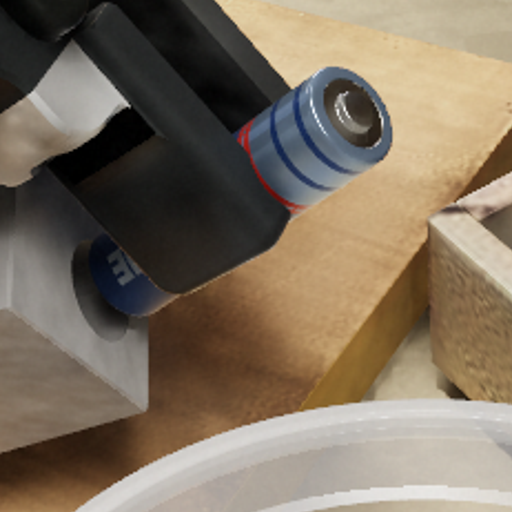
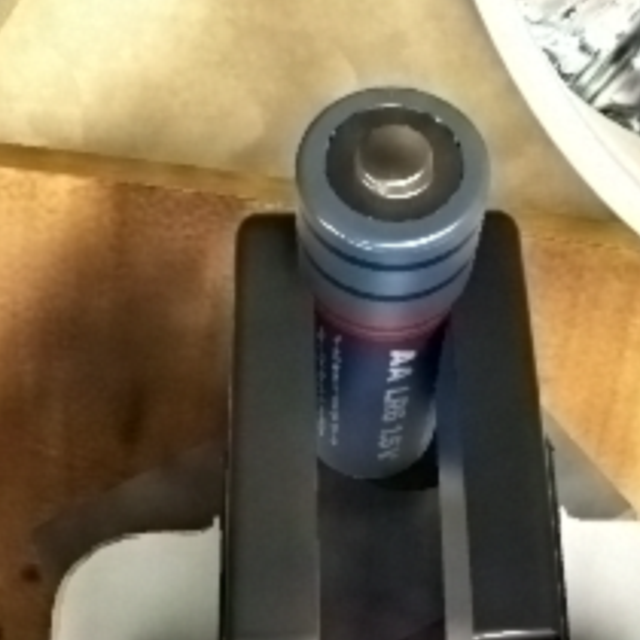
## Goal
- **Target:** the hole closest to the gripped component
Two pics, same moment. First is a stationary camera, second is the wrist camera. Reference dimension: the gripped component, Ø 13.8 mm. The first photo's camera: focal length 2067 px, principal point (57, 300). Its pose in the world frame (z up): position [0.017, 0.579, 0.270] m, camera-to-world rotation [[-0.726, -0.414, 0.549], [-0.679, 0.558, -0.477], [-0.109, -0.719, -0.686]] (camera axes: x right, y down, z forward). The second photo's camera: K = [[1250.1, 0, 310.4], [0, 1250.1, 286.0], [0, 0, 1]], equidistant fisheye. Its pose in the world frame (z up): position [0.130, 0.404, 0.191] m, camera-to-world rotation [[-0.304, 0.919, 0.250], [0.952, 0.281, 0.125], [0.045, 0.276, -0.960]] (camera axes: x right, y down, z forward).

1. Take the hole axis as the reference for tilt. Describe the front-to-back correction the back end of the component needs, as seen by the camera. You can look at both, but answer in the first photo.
Leaning away from the camera

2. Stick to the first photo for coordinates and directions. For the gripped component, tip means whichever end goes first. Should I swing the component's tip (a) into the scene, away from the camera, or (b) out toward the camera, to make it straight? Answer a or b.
b

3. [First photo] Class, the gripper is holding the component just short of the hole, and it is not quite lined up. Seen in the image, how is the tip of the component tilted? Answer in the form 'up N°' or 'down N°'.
down 12°

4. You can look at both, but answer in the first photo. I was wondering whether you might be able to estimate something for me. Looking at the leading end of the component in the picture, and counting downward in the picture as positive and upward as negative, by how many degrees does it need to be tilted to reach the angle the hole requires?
-12°

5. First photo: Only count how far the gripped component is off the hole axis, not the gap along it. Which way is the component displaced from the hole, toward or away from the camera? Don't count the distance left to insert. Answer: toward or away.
away

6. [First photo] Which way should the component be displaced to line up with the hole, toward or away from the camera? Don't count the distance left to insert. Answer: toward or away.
toward

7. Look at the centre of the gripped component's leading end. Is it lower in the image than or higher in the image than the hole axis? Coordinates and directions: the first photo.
Higher

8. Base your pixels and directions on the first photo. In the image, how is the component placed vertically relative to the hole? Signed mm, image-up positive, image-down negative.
+1 mm
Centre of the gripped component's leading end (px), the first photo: (126, 273)
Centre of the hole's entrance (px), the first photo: (101, 290)
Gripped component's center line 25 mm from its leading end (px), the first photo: (234, 197)
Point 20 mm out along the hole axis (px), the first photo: (223, 251)
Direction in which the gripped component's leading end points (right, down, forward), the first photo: [-0.55, 0.40, 0.73]
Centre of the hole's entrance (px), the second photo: (414, 434)
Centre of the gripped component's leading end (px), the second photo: (368, 418)
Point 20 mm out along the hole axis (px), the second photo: (384, 300)
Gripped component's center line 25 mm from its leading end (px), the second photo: (379, 314)
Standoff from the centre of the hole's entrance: 2 mm
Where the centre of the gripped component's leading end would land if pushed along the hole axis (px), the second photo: (372, 432)
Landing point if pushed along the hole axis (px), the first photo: (112, 278)
